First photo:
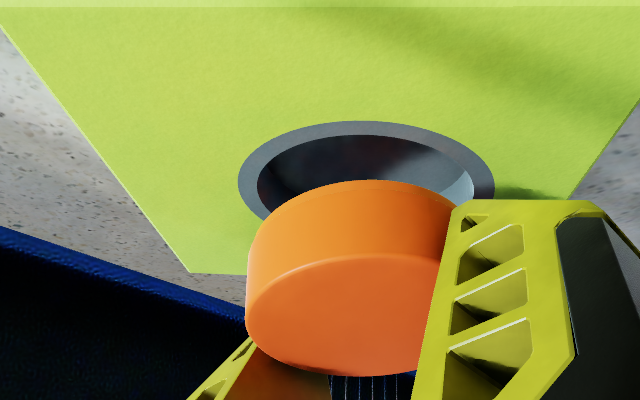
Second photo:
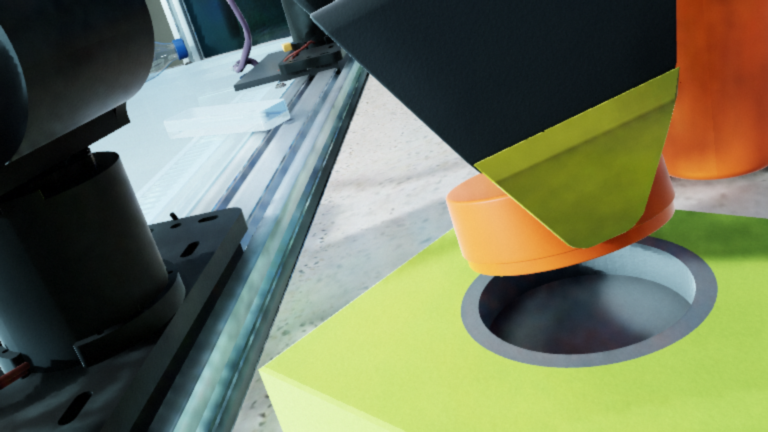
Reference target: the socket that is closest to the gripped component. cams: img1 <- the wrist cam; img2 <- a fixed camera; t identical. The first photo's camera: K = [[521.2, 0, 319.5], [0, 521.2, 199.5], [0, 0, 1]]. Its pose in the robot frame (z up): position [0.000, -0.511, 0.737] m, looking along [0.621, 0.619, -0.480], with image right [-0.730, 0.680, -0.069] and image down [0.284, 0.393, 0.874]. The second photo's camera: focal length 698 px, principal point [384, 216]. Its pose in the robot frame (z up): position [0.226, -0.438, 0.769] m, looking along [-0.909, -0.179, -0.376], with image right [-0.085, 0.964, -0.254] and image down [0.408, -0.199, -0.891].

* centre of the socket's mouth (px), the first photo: [363, 197]
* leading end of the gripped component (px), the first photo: [362, 254]
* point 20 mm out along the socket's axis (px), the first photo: [360, 275]
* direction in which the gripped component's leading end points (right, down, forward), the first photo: [-0.01, -0.75, 0.66]
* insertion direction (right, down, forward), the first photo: [0.07, -0.87, 0.48]
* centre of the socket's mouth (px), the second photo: [581, 290]
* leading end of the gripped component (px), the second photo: [567, 234]
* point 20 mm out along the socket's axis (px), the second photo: [569, 219]
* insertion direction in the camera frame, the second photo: [0.25, 0.89, 0.38]
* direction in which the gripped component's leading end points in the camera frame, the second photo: [0.33, 0.93, 0.16]
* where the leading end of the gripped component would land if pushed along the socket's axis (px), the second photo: [577, 289]
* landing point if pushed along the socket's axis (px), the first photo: [364, 195]

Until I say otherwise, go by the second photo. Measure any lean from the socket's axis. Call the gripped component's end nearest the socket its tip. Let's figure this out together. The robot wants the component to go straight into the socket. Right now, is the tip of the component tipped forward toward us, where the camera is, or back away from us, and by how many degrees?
Forward toward us, 11 degrees.

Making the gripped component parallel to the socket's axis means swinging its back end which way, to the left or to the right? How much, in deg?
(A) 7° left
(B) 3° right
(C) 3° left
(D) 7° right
D

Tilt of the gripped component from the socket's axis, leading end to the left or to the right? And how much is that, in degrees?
right, 7°

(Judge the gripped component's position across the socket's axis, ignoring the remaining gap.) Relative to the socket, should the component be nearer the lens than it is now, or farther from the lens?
Nearer

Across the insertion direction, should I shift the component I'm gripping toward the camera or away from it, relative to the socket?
I should shift it toward the camera.

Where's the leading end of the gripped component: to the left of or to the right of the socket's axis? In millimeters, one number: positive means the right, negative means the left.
-1.0

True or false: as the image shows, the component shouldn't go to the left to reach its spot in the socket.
True

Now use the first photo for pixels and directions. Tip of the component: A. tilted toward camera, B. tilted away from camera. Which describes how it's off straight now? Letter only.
B
